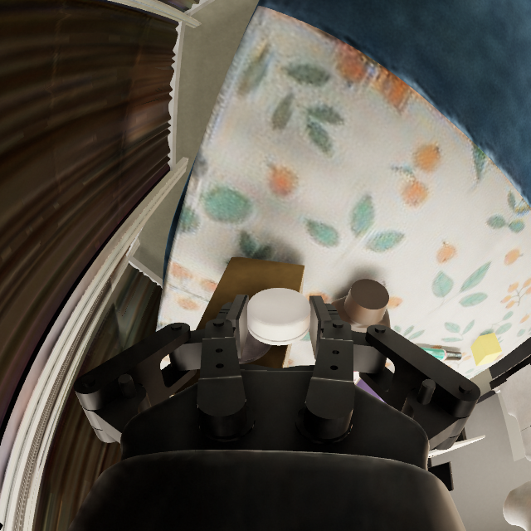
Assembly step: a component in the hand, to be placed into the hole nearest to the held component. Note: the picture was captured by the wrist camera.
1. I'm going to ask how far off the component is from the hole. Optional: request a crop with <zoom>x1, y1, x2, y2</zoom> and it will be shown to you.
<zoom>170, 190, 390, 410</zoom>
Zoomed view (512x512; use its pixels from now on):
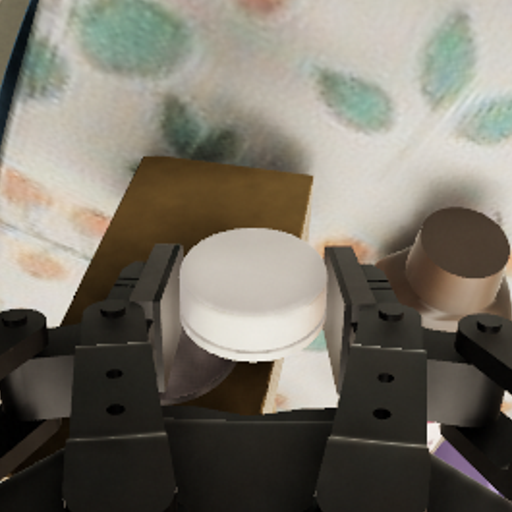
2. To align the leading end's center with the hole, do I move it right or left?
left
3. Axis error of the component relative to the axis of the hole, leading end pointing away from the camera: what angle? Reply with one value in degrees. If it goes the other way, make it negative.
-13.3
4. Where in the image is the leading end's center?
(252, 310)
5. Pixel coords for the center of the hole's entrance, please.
(164, 334)
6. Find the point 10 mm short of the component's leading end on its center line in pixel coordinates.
(253, 280)
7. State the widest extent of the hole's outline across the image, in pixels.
147
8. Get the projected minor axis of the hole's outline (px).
121
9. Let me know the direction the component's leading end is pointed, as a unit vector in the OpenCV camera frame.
[0.02, 0.88, 0.48]
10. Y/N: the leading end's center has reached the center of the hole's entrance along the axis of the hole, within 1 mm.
no
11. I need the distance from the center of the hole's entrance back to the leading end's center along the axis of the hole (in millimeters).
9.4
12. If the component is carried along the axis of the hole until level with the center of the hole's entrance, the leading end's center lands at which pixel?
(253, 330)
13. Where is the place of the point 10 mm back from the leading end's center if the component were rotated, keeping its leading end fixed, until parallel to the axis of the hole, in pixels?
(252, 287)
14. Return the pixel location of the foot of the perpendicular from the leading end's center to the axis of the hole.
(160, 314)
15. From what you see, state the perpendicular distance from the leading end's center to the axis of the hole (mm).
23.9
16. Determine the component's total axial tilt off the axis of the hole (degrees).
13.6
